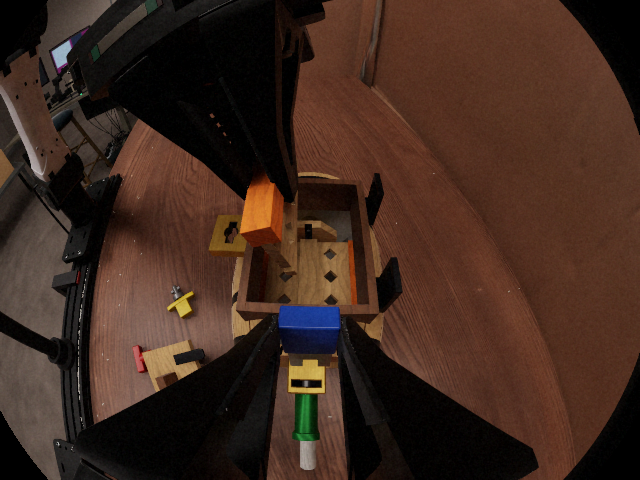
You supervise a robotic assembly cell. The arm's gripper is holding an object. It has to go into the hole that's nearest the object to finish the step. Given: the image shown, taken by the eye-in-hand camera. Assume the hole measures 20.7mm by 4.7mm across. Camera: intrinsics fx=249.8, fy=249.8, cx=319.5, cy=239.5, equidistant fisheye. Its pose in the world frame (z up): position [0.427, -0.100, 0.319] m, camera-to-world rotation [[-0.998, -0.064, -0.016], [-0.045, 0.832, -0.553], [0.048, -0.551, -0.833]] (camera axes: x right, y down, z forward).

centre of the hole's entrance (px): [306, 383]
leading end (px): [310, 364]
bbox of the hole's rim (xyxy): [291, 379, 321, 387]
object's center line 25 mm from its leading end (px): [309, 346]
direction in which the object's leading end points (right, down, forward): [-0.03, 0.74, 0.67]
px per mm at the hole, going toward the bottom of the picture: 1.3
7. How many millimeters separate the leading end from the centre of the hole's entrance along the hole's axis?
Can't tell exactly from nearly end-on: about 38 to 58 mm. A side view would settle it.
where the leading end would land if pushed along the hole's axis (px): [309, 370]
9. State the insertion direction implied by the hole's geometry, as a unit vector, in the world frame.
[0.00, 0.00, -1.00]
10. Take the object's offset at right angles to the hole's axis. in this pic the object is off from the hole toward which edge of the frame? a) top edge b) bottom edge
a
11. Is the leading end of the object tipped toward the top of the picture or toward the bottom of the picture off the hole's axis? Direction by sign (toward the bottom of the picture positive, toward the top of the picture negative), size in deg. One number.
15
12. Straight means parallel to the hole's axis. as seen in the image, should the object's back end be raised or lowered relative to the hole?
it should be lowered.
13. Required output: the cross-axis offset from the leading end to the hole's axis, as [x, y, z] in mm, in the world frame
[1.5, 9.8, 0.0]
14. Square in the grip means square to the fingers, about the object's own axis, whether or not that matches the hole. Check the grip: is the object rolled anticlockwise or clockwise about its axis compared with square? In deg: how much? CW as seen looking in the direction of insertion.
1° anticlockwise
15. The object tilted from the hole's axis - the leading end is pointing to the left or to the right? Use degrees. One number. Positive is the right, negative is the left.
1
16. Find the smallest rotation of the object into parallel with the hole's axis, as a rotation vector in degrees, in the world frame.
[-15, -2, 0]
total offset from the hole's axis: 9.9 mm
